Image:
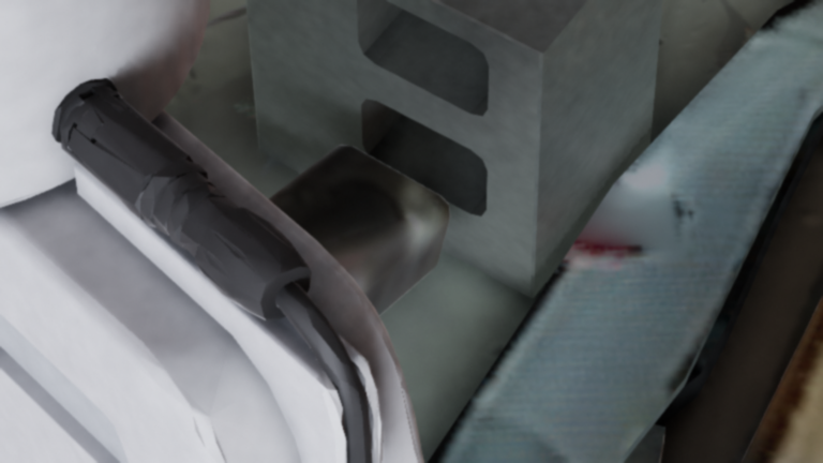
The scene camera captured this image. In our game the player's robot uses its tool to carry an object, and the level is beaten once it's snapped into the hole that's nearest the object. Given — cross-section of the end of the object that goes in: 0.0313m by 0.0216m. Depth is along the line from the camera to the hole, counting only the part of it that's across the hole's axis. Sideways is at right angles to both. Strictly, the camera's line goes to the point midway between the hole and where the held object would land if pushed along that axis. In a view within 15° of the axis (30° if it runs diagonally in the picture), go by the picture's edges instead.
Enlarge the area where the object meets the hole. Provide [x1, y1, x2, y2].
[200, 60, 480, 340]
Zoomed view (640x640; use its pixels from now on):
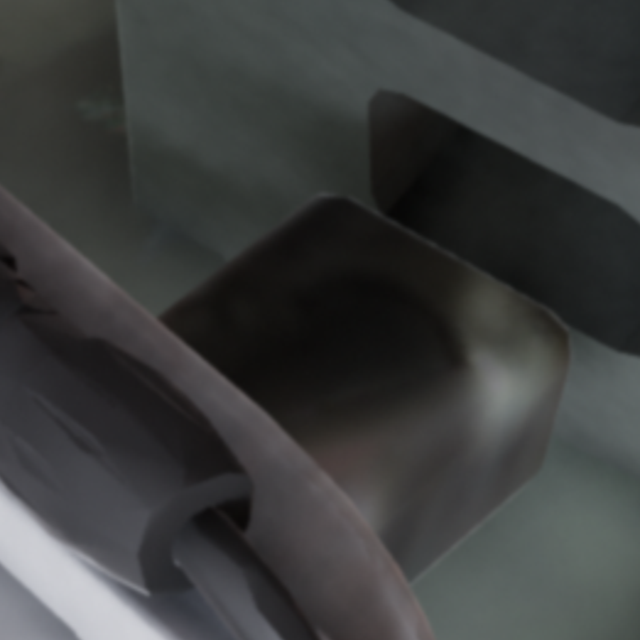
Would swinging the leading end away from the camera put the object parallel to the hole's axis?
No
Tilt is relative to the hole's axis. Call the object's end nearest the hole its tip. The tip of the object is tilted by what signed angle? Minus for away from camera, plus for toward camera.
-16°
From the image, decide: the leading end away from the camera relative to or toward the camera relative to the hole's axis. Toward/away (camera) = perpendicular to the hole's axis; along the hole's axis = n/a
Away
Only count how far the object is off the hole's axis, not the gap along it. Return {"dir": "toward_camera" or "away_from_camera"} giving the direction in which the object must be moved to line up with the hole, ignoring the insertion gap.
{"dir": "toward_camera"}
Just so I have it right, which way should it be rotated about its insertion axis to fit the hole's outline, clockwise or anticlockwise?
Anticlockwise
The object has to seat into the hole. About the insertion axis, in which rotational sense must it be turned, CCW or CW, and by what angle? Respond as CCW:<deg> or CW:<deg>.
CCW:3
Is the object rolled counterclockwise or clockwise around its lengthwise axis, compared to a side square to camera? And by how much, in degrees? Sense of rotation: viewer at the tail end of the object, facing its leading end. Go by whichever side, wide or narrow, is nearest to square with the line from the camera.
Counterclockwise, 26°
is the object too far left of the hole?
no
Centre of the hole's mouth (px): (511, 223)
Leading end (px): (434, 328)
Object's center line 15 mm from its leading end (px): (347, 404)
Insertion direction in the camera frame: [0.56, -0.67, 0.48]
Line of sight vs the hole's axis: 60°
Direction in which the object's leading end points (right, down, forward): [0.53, -0.48, 0.70]
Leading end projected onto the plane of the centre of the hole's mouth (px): (511, 236)
